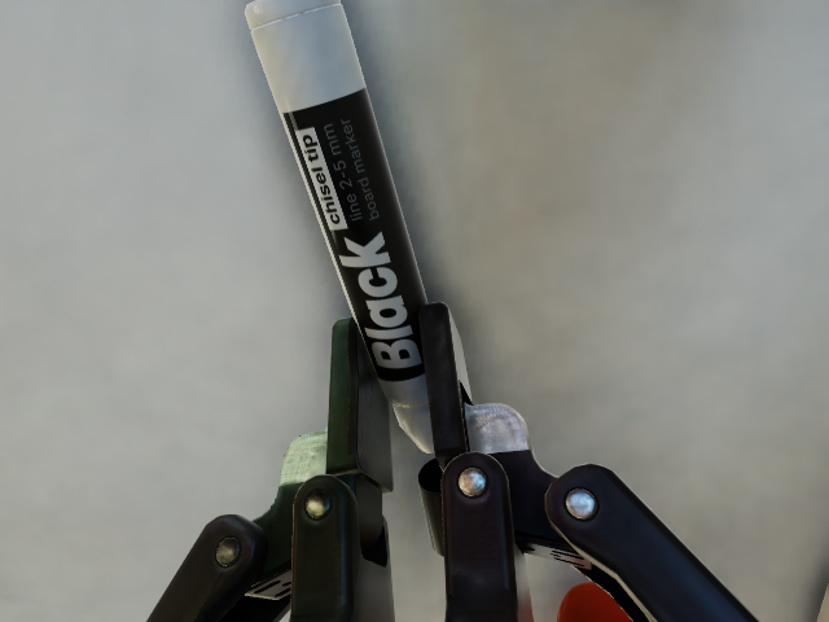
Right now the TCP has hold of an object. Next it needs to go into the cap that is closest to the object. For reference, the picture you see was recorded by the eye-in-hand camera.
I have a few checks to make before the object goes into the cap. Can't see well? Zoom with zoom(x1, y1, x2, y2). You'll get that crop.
zoom(290, 270, 600, 580)
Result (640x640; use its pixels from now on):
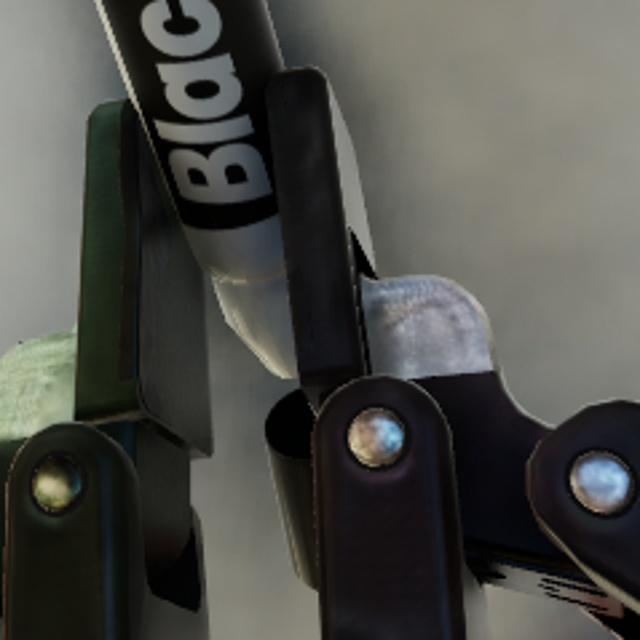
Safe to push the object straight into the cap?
No. Swing the object's back end 3 degrees away from the viewer, pivoting on its leading end. Then guide it straight in.
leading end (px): [297, 356]
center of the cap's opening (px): [317, 419]
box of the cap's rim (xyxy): [265, 382, 370, 459]
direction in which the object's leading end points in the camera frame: [0.26, 0.85, 0.45]
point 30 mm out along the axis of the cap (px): [266, 238]
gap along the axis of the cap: 11.3 mm
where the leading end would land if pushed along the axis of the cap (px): [315, 421]
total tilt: 3 degrees
